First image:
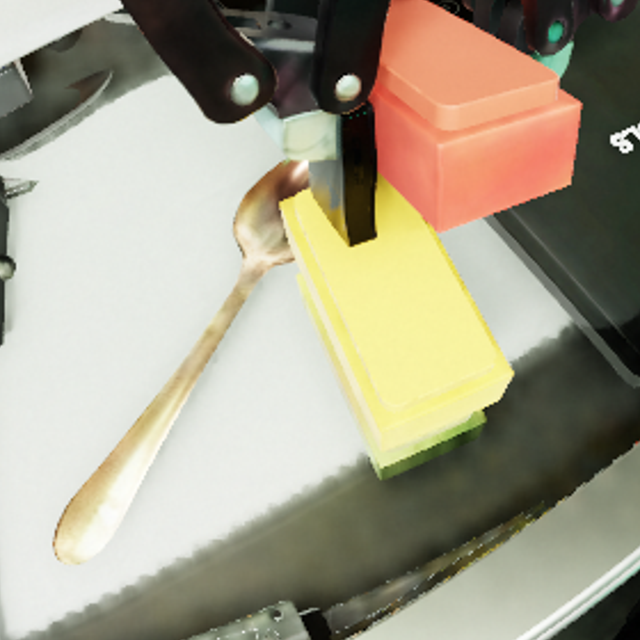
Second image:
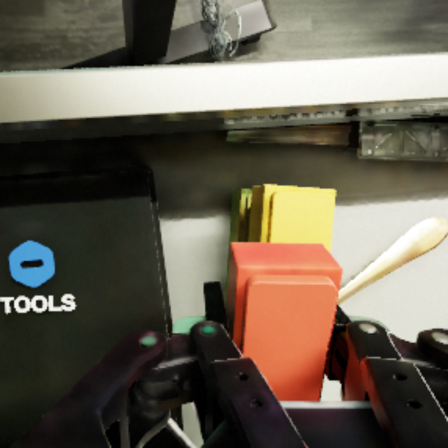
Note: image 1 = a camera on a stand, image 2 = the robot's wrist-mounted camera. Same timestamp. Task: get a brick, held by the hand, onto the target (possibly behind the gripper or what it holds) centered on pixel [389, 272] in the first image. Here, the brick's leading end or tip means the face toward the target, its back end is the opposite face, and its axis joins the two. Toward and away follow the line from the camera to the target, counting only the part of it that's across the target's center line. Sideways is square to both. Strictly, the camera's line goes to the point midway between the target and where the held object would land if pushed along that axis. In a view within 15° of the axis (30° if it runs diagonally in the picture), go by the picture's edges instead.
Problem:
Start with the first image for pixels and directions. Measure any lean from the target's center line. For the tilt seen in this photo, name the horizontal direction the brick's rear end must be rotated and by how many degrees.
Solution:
Right, 3.9°

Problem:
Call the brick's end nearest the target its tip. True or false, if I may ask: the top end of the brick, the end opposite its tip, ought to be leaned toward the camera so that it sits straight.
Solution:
True

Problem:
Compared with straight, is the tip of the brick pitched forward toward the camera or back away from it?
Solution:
The tip is pitched forward toward the camera.

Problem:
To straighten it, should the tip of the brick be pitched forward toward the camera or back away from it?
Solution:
The tip should be pitched back away from the camera.

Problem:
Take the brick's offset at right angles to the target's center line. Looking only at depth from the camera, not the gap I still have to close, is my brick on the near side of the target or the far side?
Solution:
It's on the far side.

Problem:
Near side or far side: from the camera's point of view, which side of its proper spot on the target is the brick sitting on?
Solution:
Far side

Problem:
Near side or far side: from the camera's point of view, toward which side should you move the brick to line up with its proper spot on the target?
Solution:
Near side

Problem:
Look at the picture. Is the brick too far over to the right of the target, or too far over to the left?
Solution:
right

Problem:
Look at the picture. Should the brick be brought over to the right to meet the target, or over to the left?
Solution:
left

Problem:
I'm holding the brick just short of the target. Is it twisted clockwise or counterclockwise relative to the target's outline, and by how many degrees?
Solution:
Counterclockwise, 4.3 degrees.
